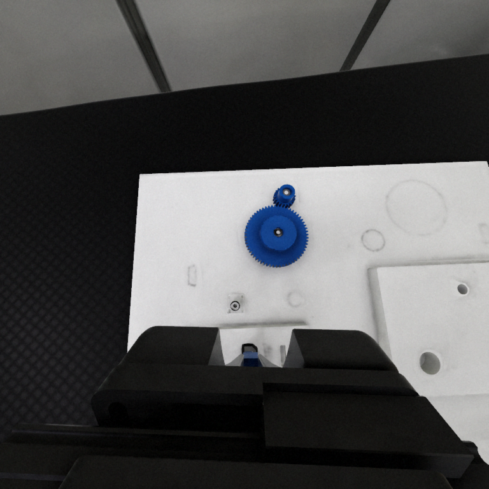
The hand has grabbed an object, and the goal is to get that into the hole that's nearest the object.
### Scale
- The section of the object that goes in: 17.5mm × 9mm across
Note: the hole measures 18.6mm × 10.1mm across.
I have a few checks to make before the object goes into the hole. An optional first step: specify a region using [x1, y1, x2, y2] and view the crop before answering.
[190, 310, 290, 410]
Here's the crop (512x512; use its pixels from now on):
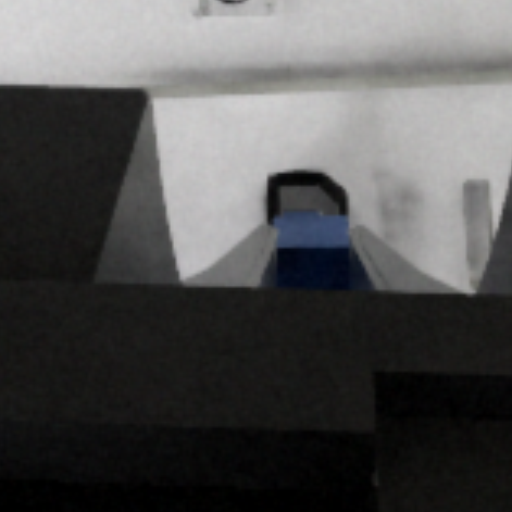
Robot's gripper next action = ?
Tilt the object's tail end 5° further from the camera, pivoting on its leading end. Shift the object 2.0 mm nearer to the camera. Then push it straight in.
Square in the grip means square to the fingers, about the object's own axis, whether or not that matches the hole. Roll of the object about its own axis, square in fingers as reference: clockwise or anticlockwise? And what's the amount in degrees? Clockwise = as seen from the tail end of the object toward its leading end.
2° anticlockwise
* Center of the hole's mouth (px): (310, 244)
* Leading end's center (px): (311, 268)
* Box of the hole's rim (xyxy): [278, 185, 341, 306]
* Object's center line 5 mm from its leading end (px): (311, 279)
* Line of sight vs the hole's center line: 21°
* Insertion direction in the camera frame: [0.00, 0.18, 0.98]
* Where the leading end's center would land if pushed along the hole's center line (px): (310, 257)
